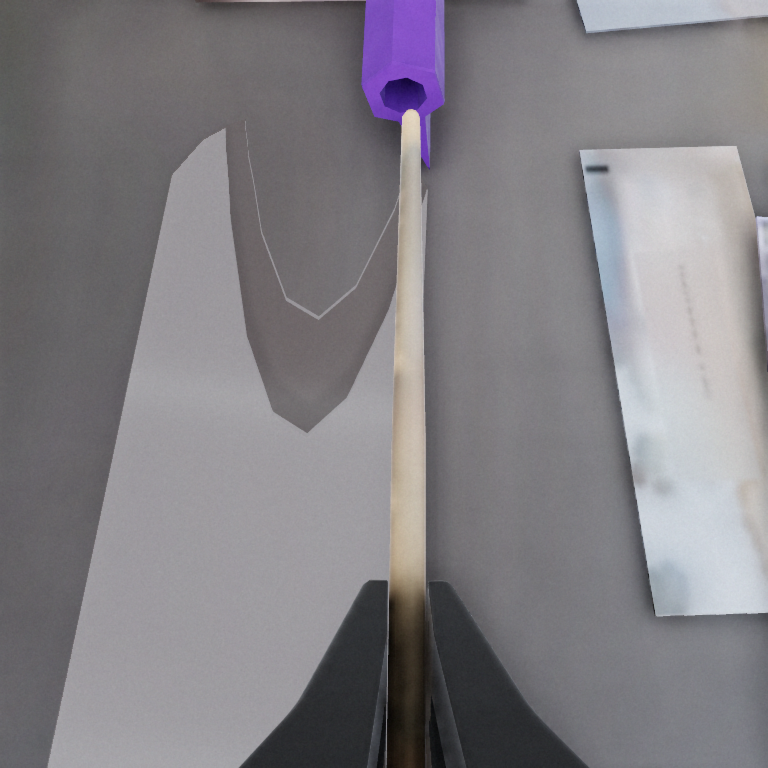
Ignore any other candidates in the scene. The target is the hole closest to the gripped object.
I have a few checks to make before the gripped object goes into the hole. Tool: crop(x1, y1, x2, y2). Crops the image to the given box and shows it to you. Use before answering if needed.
crop(320, 40, 540, 260)
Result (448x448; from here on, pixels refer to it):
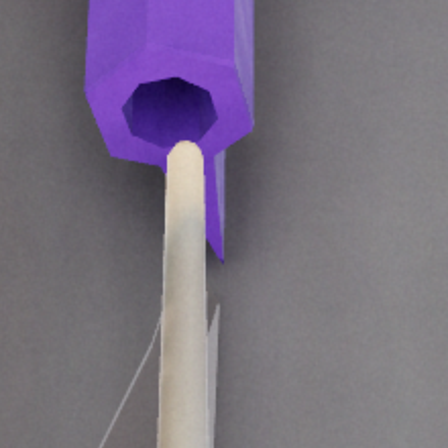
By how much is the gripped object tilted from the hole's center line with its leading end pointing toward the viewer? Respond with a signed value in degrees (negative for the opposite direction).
3
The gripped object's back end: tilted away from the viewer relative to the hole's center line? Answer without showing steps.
yes
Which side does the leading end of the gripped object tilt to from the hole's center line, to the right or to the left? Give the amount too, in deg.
1° left
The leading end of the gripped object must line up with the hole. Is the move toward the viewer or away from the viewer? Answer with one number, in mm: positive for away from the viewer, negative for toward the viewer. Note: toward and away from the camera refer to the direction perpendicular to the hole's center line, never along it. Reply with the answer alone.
2
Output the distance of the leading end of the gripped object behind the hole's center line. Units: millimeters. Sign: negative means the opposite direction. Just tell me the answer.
-2
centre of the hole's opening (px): [169, 113]
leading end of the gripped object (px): [185, 148]
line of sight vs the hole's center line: 46°
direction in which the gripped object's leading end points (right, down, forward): [0.02, -0.94, 0.35]
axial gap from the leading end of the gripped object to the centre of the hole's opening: 6 mm
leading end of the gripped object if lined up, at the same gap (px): [168, 164]
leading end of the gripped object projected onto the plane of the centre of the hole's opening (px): [186, 97]
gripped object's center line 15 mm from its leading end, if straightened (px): [182, 287]
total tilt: 3°
